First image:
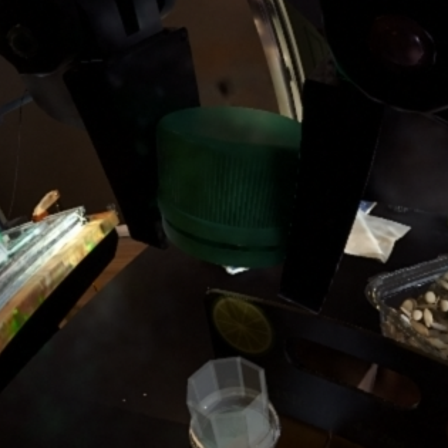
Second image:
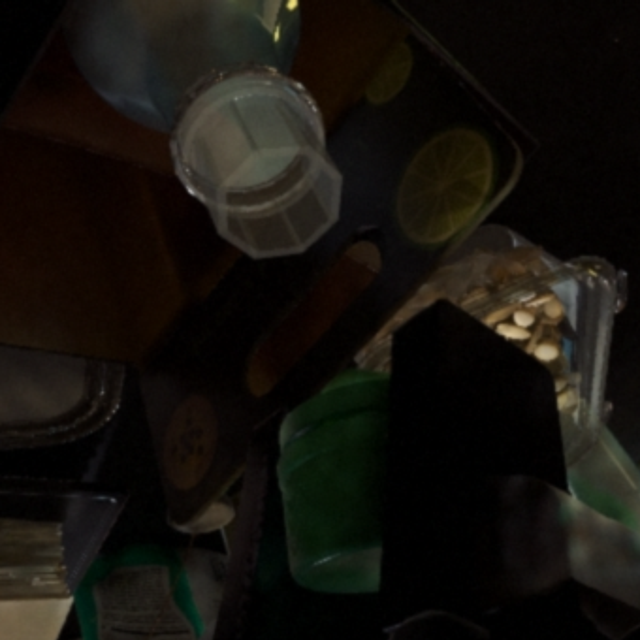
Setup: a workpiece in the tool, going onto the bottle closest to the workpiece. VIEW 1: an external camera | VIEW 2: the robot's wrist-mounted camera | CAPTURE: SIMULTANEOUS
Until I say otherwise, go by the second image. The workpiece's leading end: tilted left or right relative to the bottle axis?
Right
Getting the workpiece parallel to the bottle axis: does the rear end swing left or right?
Right
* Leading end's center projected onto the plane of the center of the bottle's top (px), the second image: (287, 245)
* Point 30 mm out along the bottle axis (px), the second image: (347, 336)
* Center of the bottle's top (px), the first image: (226, 385)
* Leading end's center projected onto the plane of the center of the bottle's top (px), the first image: (257, 377)
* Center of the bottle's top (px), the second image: (280, 205)
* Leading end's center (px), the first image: (234, 225)
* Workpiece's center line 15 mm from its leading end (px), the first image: (241, 145)
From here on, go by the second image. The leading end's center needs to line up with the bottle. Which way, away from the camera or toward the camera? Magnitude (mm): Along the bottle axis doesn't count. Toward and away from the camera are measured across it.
Toward, 7.8 mm
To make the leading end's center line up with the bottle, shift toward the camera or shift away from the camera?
Toward
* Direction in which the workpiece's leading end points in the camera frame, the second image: [-0.15, -0.87, 0.47]
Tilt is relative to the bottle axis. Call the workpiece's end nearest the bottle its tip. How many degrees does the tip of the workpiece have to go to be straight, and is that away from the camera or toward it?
8.4°, away from the camera
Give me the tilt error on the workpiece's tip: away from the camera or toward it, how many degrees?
Toward the camera, 8.4°
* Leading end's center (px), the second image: (375, 423)
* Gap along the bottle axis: 38.7 mm
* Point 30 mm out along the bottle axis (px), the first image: (201, 278)
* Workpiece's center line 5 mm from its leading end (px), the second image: (380, 458)
